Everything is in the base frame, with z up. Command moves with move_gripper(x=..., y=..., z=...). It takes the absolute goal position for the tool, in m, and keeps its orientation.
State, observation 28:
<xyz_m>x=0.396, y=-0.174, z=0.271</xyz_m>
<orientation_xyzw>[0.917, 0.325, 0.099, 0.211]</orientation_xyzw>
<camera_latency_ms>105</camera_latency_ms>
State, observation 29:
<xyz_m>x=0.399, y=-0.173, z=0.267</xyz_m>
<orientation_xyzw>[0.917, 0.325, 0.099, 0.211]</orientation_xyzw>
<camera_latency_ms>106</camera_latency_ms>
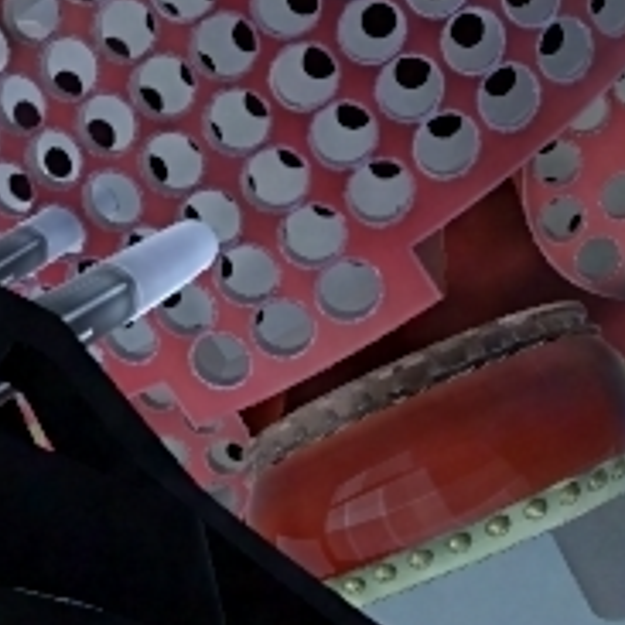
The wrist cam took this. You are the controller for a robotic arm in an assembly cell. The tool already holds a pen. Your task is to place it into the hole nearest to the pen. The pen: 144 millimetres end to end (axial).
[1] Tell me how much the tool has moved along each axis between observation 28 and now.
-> x=0.003, y=0.001, z=-0.004
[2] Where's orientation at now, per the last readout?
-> [0.917, 0.325, 0.099, 0.211]
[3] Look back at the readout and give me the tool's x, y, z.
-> x=0.399, y=-0.173, z=0.267
